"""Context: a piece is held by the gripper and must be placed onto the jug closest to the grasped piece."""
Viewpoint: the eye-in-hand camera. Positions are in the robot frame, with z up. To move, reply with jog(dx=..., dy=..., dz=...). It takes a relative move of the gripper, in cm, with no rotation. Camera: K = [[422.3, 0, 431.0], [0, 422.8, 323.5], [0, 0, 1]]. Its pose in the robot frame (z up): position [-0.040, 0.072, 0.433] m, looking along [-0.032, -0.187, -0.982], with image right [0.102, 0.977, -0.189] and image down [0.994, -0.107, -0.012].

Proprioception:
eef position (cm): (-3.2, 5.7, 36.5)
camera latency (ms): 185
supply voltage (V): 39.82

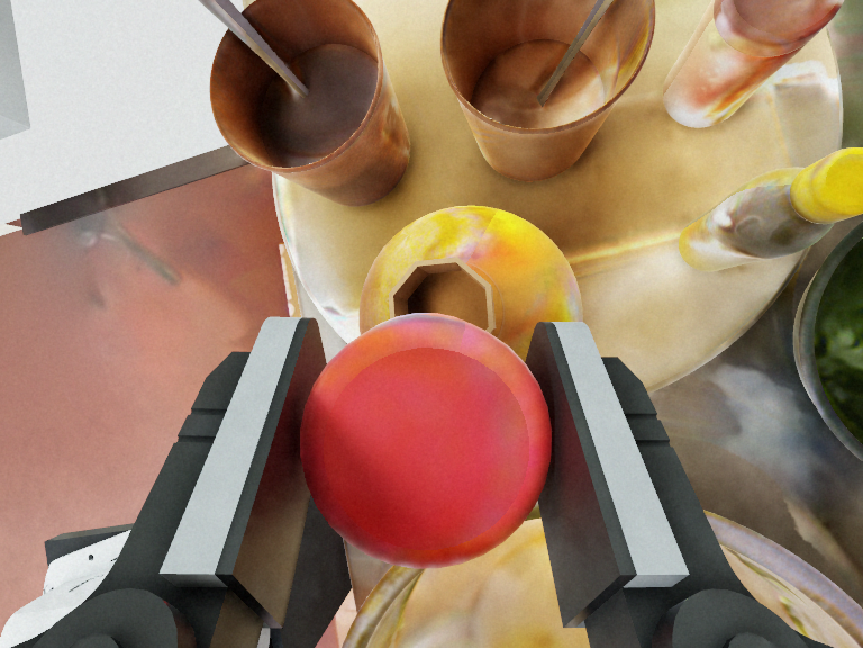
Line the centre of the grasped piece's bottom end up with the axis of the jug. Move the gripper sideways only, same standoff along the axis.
jog(dx=-2.0, dy=-0.1, dz=0.0)
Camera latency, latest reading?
185 ms
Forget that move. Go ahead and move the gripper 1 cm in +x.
jog(dx=1.0, dy=0.0, dz=0.0)
